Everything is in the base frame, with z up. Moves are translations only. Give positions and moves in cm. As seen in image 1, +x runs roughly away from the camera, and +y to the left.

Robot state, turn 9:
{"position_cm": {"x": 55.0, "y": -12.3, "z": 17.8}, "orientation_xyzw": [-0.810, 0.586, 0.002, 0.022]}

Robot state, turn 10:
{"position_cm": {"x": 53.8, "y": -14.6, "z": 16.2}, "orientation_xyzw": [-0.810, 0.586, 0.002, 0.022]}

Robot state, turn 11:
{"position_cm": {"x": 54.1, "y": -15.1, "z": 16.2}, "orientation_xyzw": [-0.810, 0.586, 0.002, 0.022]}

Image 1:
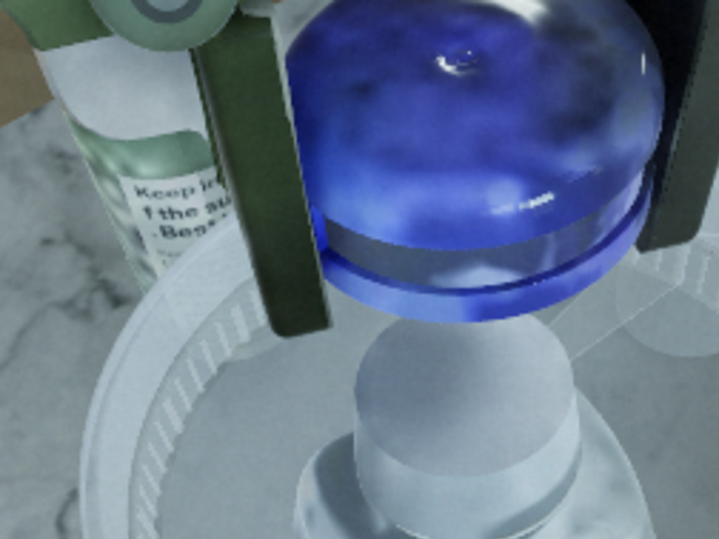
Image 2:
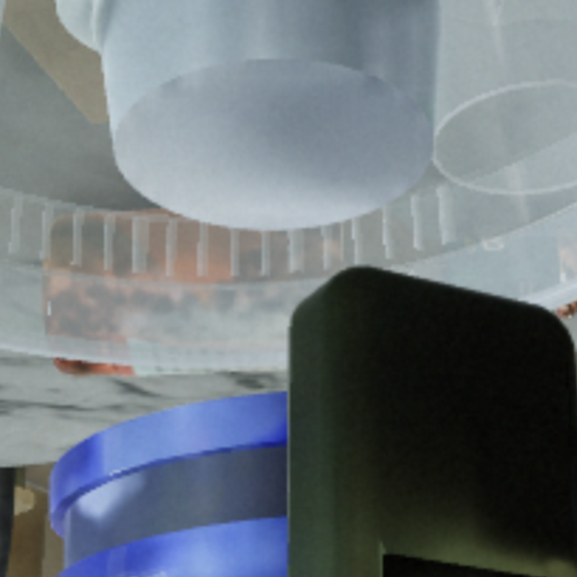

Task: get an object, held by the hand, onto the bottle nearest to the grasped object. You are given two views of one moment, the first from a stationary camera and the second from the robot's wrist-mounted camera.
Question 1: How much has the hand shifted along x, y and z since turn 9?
{"x": -0.9, "y": -2.8, "z": -1.6}
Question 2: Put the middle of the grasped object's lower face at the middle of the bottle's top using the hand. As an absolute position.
{"x": 53.9, "y": -14.9, "z": 13.2}
